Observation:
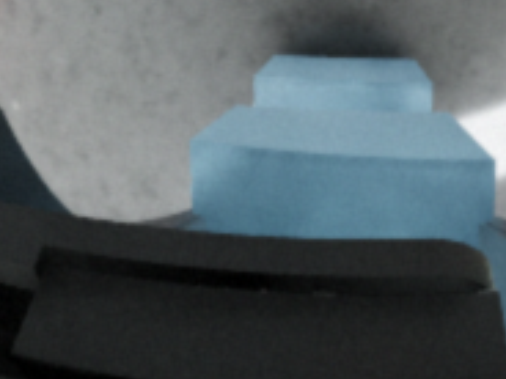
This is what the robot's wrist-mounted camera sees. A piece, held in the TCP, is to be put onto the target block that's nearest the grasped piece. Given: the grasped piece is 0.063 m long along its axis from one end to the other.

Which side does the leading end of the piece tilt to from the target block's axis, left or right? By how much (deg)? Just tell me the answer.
0 degrees
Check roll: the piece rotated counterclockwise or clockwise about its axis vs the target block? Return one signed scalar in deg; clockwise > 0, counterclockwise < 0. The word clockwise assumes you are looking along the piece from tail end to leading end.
0
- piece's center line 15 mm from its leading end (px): (338, 223)
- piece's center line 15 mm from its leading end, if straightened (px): (337, 227)
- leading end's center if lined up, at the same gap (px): (338, 205)
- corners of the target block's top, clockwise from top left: (253, 74), (433, 79), (423, 257), (250, 251)
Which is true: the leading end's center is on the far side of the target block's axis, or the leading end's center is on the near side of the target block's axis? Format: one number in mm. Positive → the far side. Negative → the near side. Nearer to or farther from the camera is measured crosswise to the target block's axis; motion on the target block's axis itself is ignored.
0.9
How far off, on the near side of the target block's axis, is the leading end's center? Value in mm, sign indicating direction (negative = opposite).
-0.9
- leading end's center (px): (339, 208)
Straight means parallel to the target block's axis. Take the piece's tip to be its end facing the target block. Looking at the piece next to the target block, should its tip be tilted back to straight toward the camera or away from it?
Its tip should be tilted back toward the camera.
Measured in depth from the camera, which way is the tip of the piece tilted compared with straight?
Away from the camera
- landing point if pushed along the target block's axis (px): (340, 173)
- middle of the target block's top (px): (340, 171)
